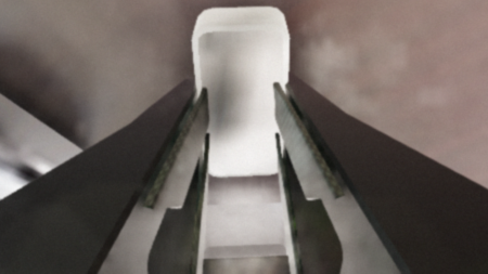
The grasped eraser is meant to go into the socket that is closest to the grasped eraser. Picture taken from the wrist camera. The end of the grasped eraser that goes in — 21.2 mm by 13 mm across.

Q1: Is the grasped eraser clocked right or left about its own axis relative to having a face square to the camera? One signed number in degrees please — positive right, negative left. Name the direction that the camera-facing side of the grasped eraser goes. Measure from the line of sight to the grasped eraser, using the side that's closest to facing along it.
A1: -1
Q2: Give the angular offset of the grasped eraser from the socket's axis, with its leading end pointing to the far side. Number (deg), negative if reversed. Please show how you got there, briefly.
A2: Leading end at (244, 161)
30 mm back along its center line: (241, 64)
If it were straight, that would be at (244, 68)
The difference has a component of 3.9 px to the far side
At about 2.12 px/mm, that's 3.9 / 2.12 = 1.8 mm
Its back end leans asin(1.8 / 30) = 3° that way, so its leading end points to the near side
Answer: -3
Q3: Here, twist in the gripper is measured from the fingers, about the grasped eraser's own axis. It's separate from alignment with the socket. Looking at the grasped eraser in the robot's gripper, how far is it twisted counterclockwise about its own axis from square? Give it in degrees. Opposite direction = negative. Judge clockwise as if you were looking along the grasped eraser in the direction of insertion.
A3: -1
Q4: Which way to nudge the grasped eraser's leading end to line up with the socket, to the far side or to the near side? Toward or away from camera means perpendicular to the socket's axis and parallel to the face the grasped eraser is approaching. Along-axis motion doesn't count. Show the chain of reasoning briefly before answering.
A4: Leading end at (244, 161), socket at (245, 228)
Gap along the axis ≈ 8.3 mm
Pushed straight in, it lands at (244, 183)
Its miss has a component of 45.5 px to the far side
Scale that way ≈ 2.97 px/mm
Offset = 45.5 / 2.97 = 15.3 mm
Answer: near side
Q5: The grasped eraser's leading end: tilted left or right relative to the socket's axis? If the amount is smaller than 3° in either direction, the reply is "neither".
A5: neither
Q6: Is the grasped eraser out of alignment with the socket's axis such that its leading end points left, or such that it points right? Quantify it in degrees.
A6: right, 1°
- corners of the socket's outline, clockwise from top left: (200, 205), (288, 202), (296, 255), (194, 259)
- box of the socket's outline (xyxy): [194, 202, 296, 259]
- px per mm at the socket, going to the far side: 3.4
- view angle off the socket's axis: 37°
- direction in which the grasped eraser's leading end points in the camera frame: [0.00, 0.88, 0.48]
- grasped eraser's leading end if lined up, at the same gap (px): (245, 206)
